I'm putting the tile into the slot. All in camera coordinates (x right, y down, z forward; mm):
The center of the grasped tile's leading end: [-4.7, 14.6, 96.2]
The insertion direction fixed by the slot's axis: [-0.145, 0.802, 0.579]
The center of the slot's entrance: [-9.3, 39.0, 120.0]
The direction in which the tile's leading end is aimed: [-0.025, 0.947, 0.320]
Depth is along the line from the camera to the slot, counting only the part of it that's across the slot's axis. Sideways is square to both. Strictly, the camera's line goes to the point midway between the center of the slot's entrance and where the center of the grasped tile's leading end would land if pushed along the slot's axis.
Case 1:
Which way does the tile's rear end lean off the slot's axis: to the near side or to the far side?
Far side
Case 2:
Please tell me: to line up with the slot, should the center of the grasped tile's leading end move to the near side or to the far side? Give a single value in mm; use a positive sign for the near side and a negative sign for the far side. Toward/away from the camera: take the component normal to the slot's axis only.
-5.0
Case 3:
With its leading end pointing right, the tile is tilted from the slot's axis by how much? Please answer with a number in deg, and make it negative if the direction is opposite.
+8
